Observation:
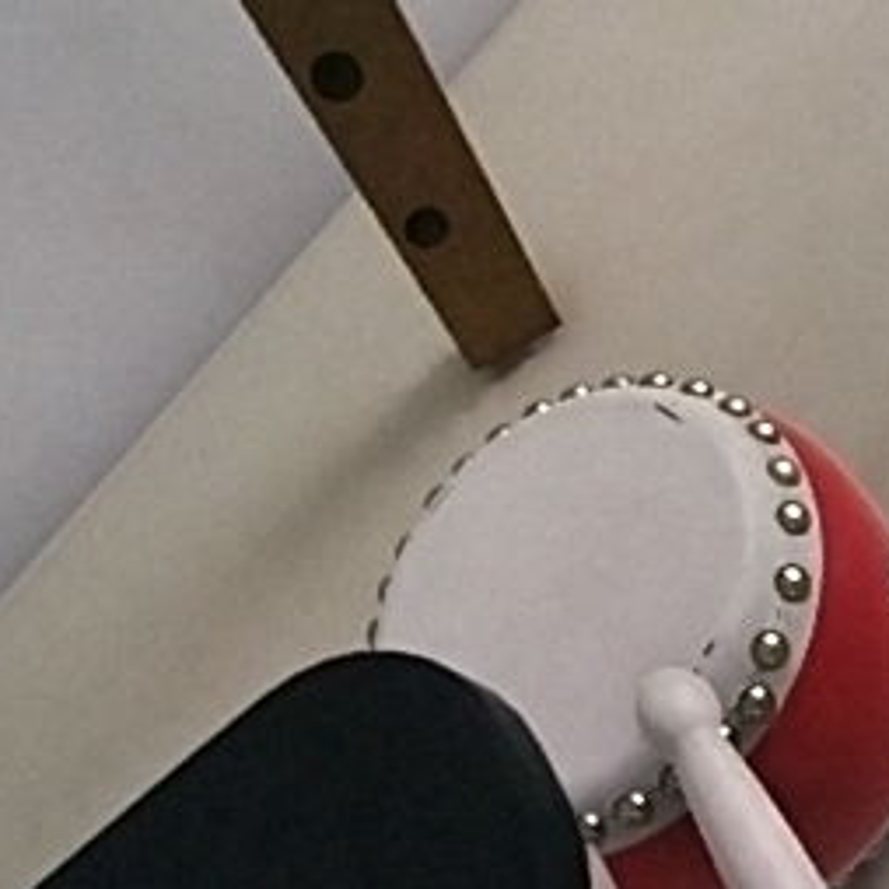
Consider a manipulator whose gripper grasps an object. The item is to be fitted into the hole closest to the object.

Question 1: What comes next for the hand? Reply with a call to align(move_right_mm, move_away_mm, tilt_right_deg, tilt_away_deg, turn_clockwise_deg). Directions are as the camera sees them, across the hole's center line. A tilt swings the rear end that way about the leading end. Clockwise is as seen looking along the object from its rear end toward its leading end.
align(0.0, 0.1, -1, -5, 0)
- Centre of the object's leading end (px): [656, 675]
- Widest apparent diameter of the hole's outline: 54 px
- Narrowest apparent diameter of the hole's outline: 50 px
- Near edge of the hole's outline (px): [324, 53]
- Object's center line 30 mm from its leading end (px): [730, 807]
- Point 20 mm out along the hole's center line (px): [352, 105]
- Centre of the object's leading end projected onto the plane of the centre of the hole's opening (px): [337, 76]
